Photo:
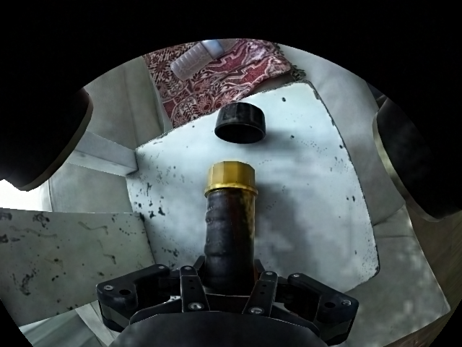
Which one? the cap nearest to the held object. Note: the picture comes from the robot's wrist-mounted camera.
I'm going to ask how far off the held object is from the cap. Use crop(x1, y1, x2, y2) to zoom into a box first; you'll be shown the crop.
crop(150, 60, 420, 330)
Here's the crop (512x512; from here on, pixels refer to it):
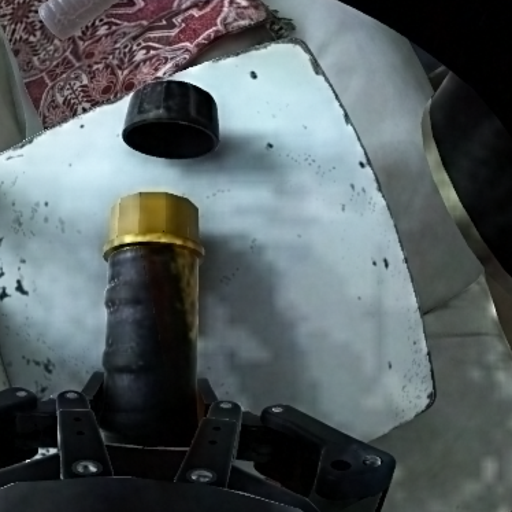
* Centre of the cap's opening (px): [170, 142]
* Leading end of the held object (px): [155, 212]
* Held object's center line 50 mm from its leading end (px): [152, 307]
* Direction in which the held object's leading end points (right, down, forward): [0.02, -0.90, 0.43]
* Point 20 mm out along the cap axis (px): [167, 177]
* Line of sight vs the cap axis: 66°
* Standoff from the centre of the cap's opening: 37.2 mm
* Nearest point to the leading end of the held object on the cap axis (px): [164, 210]
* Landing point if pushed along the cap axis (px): [160, 147]
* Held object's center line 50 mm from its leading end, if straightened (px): [146, 308]

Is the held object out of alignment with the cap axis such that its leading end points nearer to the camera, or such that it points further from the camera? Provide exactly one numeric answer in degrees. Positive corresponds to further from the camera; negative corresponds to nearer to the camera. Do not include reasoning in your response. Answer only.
+14

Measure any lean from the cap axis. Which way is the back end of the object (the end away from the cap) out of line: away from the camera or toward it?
Toward it

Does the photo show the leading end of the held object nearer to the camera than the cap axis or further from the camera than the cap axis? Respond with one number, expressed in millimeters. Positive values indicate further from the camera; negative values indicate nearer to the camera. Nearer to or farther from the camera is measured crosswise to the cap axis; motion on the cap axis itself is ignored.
+8.6

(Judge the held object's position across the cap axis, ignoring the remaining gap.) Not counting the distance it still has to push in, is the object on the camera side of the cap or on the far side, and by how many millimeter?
On the far side, 8.6 mm.

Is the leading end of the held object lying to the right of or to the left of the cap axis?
Left

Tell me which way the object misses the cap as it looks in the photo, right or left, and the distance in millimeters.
Left, 4.8 millimeters

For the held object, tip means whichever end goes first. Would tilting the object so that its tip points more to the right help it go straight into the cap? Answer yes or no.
yes

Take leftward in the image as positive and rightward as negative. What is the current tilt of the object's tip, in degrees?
4°
